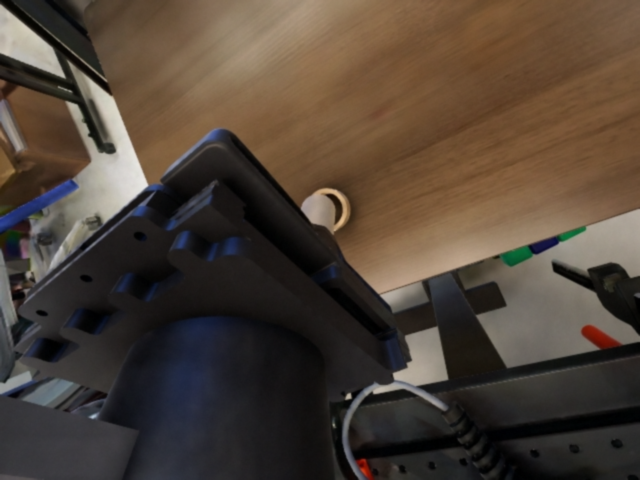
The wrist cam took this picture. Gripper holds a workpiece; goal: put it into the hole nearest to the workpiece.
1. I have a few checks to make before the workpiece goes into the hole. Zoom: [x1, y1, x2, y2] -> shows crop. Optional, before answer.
[260, 170, 360, 270]
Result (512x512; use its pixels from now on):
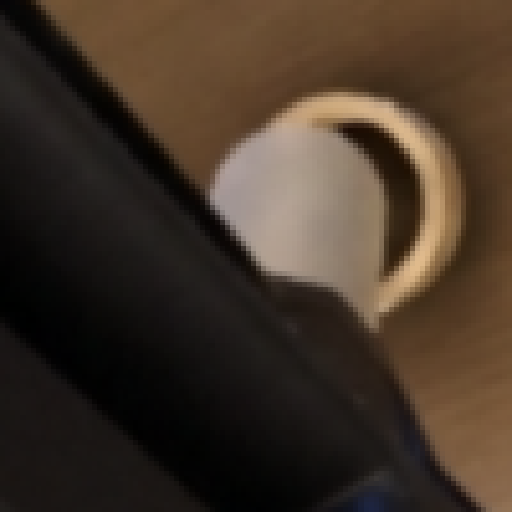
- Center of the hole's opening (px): (337, 206)
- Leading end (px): (299, 206)
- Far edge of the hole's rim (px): (253, 204)
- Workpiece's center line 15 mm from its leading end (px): (292, 241)
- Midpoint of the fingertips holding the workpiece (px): (240, 379)
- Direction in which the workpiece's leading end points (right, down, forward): [0.07, -0.47, 0.88]
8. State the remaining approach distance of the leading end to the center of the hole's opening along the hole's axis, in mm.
Unclear from this far: probably 14 to 42 mm. A closer look would settle it.
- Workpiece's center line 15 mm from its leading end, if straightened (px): (268, 205)
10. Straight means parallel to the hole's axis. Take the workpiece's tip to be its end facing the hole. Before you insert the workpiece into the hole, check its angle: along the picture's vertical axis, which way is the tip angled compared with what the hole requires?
Up
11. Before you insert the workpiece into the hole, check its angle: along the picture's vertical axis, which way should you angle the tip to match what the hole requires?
Down
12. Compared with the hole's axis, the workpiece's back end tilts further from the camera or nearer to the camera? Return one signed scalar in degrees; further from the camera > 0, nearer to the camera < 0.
-15
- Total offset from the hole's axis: 0.1 mm
